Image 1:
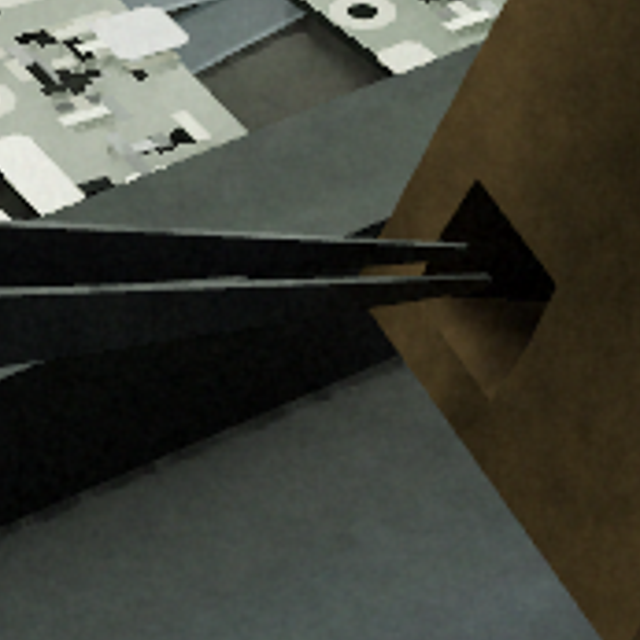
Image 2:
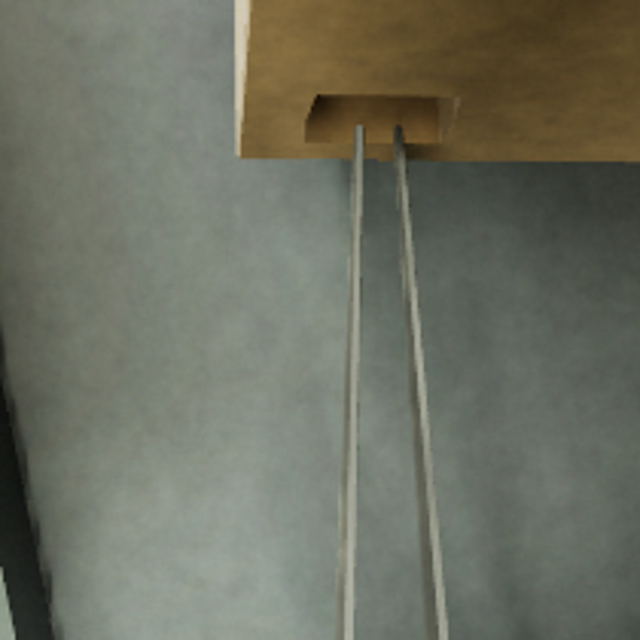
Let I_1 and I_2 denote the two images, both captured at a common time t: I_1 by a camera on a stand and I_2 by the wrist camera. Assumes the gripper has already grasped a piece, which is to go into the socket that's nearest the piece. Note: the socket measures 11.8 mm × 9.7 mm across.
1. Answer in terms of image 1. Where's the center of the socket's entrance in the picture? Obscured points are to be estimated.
(483, 289)
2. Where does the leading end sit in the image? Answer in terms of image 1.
(476, 266)
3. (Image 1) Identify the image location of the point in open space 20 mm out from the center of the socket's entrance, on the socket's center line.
(229, 274)
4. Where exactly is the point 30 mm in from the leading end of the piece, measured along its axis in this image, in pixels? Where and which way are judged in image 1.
(67, 287)
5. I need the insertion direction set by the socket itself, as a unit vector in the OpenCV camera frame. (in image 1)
[0.82, 0.04, 0.57]
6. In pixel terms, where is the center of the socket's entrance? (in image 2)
(380, 120)
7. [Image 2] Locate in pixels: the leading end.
(378, 126)
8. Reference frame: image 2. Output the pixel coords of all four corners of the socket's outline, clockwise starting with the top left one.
(310, 94), (465, 96), (444, 143), (301, 142)
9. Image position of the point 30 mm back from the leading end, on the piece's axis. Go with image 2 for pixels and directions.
(386, 520)
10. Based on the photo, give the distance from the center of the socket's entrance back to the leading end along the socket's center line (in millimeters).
1.1 mm
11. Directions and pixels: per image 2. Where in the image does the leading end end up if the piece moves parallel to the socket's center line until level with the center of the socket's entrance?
(378, 113)
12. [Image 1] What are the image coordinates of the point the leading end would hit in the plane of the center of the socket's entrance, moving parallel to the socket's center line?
(490, 267)
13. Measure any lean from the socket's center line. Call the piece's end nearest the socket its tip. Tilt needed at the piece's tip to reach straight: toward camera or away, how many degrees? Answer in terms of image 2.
Away, 7°
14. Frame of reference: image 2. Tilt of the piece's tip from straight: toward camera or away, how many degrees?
Toward, 7°
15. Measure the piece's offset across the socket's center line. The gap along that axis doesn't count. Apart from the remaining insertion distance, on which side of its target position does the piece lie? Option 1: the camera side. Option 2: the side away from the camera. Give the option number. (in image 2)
1
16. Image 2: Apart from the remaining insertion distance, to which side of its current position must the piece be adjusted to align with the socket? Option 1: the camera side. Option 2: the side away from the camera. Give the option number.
2
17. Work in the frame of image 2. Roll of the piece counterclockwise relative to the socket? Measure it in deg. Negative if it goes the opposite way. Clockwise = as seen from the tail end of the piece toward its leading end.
-1
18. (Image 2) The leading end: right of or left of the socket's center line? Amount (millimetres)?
left, 0.2 mm
